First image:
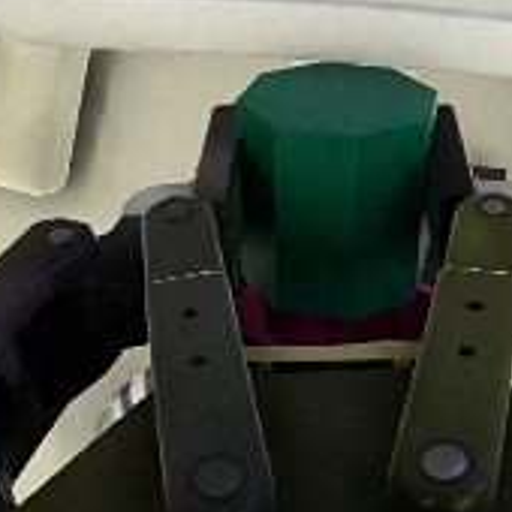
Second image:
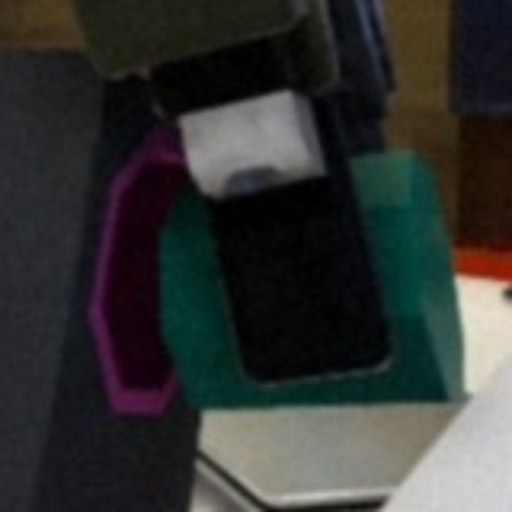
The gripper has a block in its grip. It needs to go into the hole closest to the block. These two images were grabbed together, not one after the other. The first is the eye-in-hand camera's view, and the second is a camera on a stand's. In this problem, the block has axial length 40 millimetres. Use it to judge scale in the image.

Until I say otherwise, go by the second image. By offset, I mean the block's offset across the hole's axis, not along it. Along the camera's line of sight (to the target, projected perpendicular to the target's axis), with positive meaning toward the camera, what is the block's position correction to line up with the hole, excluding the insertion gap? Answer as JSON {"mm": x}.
{"mm": 3}
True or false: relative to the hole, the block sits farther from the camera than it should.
True
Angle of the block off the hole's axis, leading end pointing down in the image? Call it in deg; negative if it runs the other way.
11
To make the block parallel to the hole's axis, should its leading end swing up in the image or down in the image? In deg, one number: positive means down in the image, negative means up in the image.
-11
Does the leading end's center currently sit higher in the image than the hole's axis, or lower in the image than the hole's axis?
Lower
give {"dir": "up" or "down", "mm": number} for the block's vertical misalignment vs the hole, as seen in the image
{"dir": "down", "mm": 4}
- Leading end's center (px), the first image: [335, 267]
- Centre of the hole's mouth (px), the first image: [343, 308]
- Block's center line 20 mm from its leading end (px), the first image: [336, 184]
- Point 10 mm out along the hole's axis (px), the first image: [344, 264]
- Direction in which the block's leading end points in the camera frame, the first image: [-0.02, 0.86, 0.51]
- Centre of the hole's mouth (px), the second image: [160, 267]
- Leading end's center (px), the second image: [204, 295]
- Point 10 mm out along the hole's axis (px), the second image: [213, 274]
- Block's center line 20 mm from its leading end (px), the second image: [315, 285]
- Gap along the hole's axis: 8 mm
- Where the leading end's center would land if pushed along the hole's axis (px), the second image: [163, 289]
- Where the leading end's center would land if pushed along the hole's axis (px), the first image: [334, 300]
